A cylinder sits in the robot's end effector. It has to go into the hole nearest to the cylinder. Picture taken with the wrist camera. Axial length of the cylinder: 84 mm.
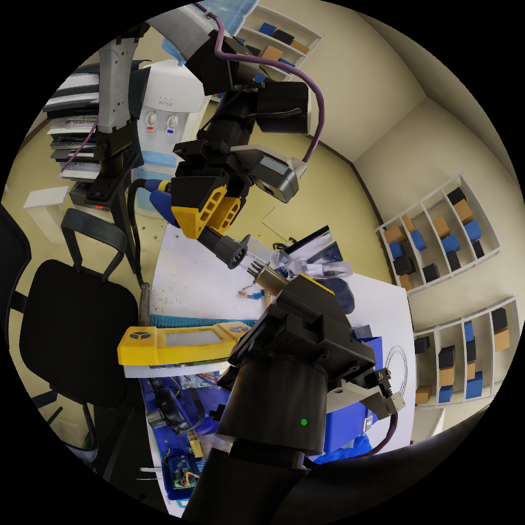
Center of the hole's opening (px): (238,257)
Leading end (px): (250,265)
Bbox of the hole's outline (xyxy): [232, 248, 245, 266]
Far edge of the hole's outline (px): (241,259)
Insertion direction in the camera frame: [-0.80, -0.56, 0.22]
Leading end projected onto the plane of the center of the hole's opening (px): (239,257)
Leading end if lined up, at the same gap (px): (249,265)
